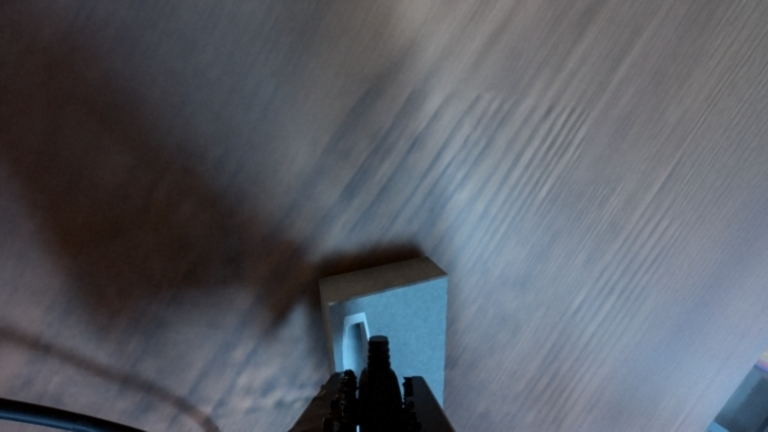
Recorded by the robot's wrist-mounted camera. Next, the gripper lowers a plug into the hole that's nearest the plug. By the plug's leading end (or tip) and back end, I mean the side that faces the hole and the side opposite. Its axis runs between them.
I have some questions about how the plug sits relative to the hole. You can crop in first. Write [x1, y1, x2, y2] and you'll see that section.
[200, 212, 420, 432]
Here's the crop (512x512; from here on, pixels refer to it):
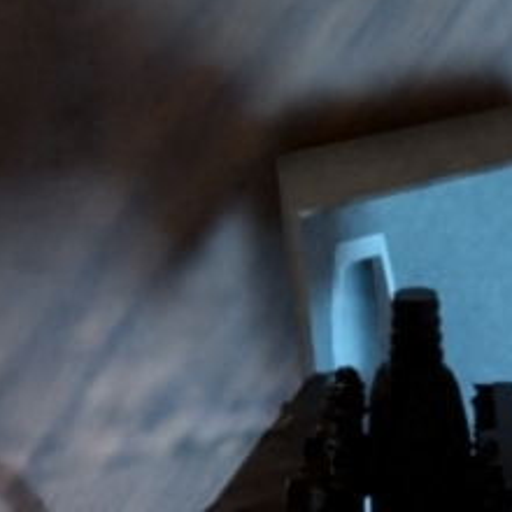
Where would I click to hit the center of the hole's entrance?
(370, 383)
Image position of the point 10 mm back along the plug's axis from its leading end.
(424, 500)
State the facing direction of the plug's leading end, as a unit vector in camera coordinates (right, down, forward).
[-0.34, 0.05, 0.94]
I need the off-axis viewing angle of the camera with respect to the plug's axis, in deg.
32°
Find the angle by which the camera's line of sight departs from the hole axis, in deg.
47°
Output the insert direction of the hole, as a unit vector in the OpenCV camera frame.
[-0.36, -0.31, 0.88]
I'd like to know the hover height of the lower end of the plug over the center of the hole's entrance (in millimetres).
18.7 mm
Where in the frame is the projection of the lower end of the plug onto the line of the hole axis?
(414, 493)
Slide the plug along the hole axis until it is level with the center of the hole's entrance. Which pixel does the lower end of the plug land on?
(354, 349)
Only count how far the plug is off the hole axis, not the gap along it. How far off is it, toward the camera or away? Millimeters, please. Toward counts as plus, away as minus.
+7.4 mm
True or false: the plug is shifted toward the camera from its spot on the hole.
True
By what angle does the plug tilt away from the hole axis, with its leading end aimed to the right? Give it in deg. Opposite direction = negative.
-6
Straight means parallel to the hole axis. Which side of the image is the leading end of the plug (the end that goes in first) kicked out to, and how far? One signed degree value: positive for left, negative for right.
6°
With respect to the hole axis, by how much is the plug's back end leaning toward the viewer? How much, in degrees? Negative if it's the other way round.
+20
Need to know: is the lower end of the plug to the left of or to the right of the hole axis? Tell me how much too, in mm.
Left, 0.3 mm
